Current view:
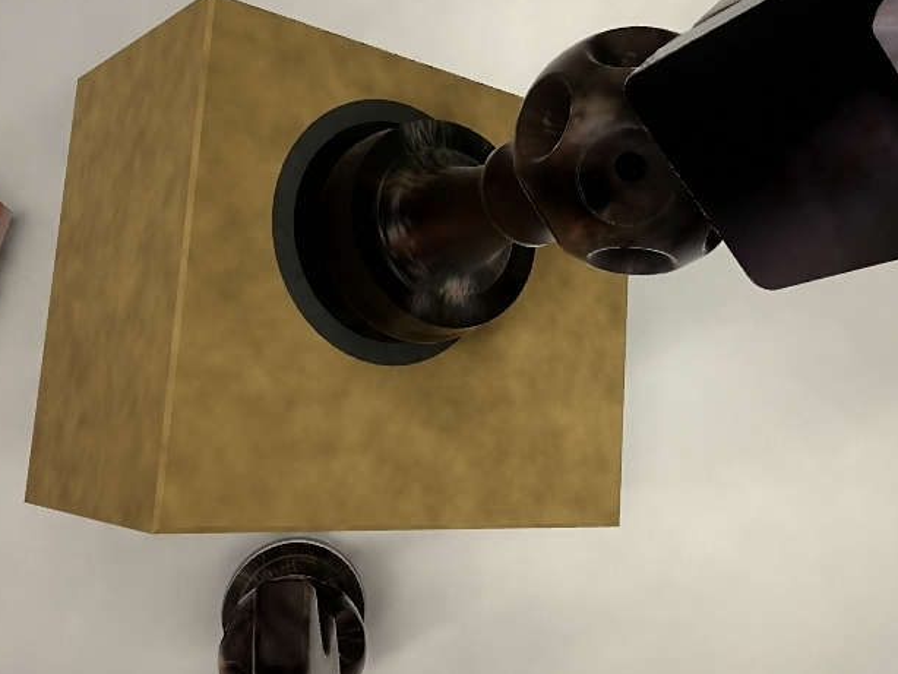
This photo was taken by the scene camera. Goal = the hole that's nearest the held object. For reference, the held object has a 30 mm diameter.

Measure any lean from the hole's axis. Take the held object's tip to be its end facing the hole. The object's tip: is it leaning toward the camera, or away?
away
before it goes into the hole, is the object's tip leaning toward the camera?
no
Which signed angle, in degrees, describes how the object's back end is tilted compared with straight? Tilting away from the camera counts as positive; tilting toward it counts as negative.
-5°
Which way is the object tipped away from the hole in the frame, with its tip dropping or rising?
dropping
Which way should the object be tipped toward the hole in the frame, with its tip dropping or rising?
rising
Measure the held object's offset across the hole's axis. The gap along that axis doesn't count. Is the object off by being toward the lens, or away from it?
Away from the lens, 0.8 mm.
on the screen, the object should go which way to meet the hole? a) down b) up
b
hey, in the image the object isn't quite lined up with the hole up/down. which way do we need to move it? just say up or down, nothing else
up
